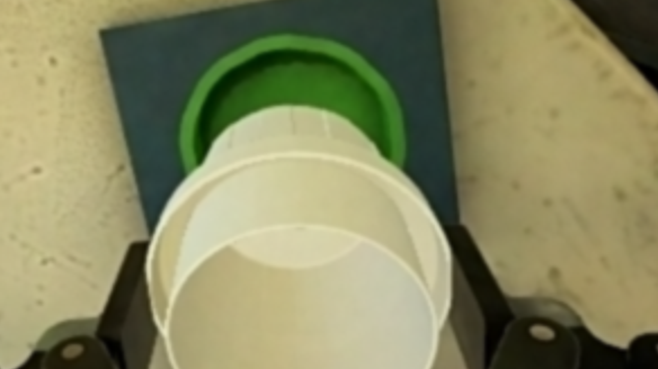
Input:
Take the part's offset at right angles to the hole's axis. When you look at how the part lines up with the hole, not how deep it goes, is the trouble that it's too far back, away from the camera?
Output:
Yes

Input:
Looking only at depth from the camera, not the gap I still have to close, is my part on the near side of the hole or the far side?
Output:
It's on the far side.

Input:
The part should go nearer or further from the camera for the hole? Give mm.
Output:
Nearer, 12.7 mm.

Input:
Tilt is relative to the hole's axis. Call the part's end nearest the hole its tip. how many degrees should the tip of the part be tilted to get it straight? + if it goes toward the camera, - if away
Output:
-6°

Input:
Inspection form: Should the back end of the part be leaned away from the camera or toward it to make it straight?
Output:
The back end should be leaned 6° toward the camera.

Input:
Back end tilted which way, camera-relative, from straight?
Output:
Away from the camera.
